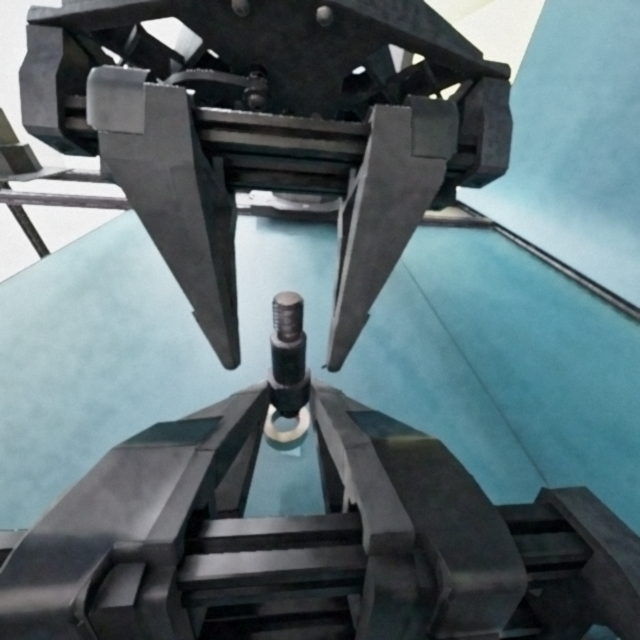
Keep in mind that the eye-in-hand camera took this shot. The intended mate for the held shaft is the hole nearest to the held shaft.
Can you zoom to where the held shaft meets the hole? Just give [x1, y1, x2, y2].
[230, 330, 360, 460]
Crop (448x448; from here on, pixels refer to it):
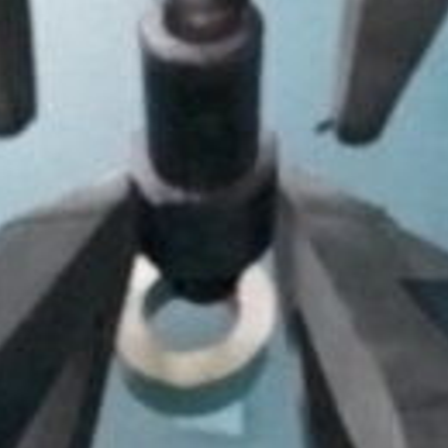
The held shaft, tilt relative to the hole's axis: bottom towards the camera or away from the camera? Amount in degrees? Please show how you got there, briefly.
Bottom at [204, 276]
30 mm back along its center line: [201, 131]
If it were straight, that would be at [203, 143]
The difference has a component of 12.2 px away from the camera
At about 6.0 px/mm, that's 12.2 / 6.0 = 2.0 mm
Its tail end leans asin(2.0 / 30) = 4° that way, so its bottom points towards the camera
So: Towards, 4°
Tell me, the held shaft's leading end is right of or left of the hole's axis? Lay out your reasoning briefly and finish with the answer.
Bottom at [204, 276], hole at [192, 305]
Gap along the axis ≈ 7.5 mm
Pushed straight in, it lands at [204, 303]
Its miss has a component of 12.1 px right
Scale that way ≈ 6.57 px/mm
Offset = 12.1 / 6.57 = 1.8 mm
So: Right
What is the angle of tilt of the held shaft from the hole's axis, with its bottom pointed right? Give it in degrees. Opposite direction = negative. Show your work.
Bottom at [204, 276]
30 mm back along its center line: [201, 131]
If it were straight, that would be at [203, 143]
The difference has a component of 1.0 px left
At about 7.82 px/mm, that's 1.0 / 7.82 = 0.1 mm
Its tail end leans asin(0.1 / 30) = 0° that way
So: 0
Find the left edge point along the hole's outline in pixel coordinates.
[140, 308]
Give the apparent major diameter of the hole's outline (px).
102 px
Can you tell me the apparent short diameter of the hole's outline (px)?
91 px
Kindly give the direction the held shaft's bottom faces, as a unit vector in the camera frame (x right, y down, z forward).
[-0.06, 0.82, 0.57]
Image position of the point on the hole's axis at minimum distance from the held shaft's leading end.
[191, 277]
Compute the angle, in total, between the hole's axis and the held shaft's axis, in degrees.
4°
